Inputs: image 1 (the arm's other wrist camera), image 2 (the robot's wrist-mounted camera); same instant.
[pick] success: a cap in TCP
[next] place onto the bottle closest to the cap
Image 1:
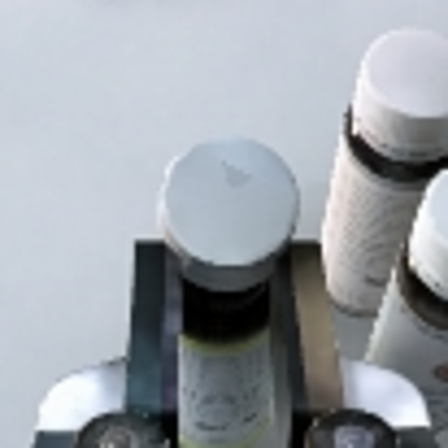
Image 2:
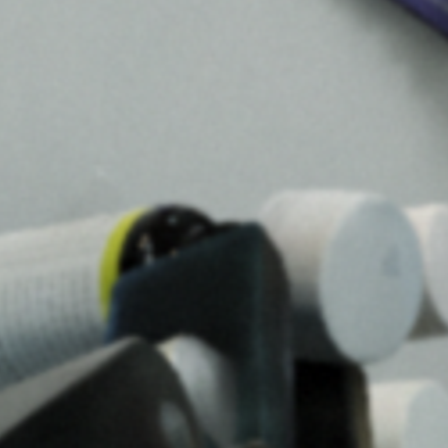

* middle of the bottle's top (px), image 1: (223, 253)
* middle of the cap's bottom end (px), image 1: (225, 226)
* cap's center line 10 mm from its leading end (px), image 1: (228, 206)
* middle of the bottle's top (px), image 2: (239, 280)
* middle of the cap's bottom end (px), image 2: (292, 272)
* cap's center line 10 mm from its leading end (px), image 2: (351, 277)
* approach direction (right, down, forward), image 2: [-0.83, 0.18, 0.53]
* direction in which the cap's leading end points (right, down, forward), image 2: [-0.75, 0.01, 0.67]
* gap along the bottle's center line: 8.1 mm
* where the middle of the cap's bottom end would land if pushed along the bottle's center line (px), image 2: (241, 280)
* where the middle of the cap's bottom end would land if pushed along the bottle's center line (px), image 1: (224, 251)
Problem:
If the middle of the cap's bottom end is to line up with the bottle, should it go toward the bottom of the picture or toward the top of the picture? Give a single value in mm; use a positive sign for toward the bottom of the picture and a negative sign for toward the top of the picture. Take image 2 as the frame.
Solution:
0.1
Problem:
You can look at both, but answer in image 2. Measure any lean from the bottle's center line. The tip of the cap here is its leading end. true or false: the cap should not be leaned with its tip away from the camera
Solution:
true
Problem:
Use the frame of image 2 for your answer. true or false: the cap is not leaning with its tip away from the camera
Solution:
false
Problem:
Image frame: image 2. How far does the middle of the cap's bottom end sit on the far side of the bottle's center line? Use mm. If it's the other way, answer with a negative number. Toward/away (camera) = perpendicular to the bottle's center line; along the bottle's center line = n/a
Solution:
0.4
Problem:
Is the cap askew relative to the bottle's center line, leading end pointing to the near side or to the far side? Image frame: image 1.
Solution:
far side
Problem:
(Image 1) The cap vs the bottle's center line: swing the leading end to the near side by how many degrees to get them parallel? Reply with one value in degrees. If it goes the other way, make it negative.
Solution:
14
